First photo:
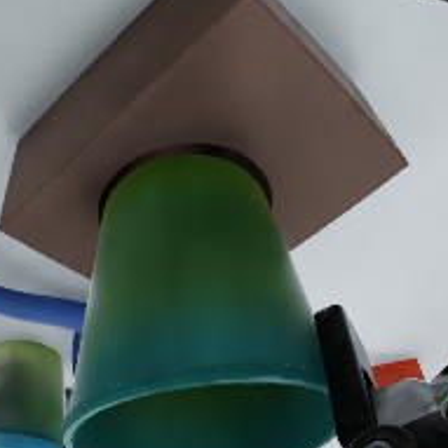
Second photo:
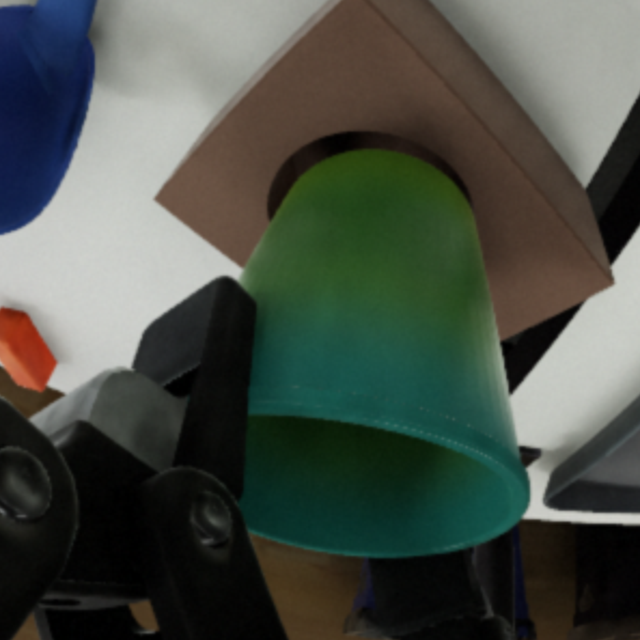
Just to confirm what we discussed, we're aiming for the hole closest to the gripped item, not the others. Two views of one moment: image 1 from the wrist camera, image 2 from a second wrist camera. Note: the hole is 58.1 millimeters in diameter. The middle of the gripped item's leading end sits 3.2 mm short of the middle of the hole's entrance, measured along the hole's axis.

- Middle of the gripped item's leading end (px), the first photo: (185, 214)
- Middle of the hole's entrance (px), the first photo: (186, 213)
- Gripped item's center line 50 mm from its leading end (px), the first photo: (200, 348)
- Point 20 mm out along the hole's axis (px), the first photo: (193, 259)
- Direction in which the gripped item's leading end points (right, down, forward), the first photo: [-0.04, -0.58, 0.81]
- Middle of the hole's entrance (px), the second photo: (369, 223)
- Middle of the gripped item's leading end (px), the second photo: (378, 230)
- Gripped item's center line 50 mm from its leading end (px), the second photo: (353, 384)
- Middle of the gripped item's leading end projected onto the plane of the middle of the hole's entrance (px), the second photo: (379, 222)
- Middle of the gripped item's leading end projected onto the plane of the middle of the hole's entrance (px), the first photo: (184, 208)
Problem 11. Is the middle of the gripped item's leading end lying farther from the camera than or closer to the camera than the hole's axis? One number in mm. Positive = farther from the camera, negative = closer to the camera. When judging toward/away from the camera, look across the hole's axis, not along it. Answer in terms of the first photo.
-2.8
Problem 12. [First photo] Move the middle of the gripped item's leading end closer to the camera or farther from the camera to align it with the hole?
Farther
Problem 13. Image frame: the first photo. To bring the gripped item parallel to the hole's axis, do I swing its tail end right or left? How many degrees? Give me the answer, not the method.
Right, 1 degree
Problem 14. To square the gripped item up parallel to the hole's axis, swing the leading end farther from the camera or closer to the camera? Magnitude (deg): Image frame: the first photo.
Closer, 1 degree
